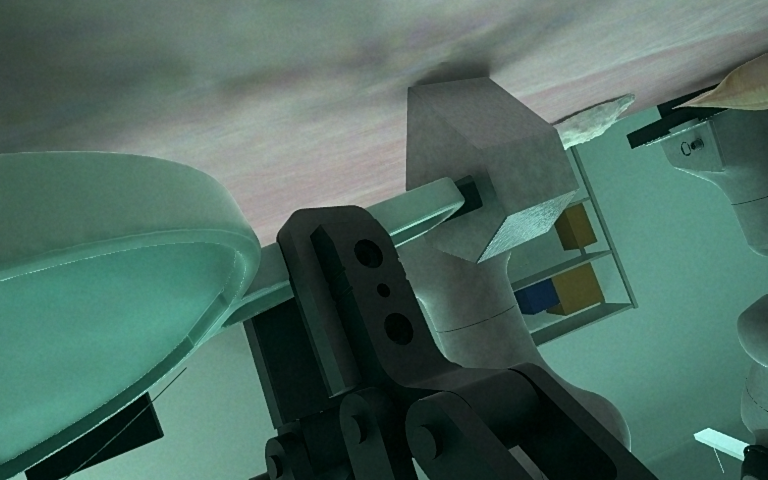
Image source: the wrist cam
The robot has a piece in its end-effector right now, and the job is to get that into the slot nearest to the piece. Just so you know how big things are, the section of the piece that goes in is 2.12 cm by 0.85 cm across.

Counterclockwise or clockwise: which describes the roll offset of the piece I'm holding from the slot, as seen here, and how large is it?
Counterclockwise, 13.1°.
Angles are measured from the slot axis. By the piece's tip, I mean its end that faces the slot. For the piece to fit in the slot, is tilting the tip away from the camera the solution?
No
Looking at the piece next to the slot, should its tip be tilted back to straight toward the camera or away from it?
Its tip should be tilted back toward the camera.
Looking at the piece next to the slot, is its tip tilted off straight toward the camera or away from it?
Its tip is tilted off away from the camera.
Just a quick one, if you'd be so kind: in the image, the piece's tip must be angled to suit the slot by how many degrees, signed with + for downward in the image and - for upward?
+3.6°
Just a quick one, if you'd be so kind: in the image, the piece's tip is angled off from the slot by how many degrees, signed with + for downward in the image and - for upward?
-3.6°
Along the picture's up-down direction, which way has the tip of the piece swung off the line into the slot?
Upward
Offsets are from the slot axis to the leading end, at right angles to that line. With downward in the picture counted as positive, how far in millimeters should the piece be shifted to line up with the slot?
+0.7 mm
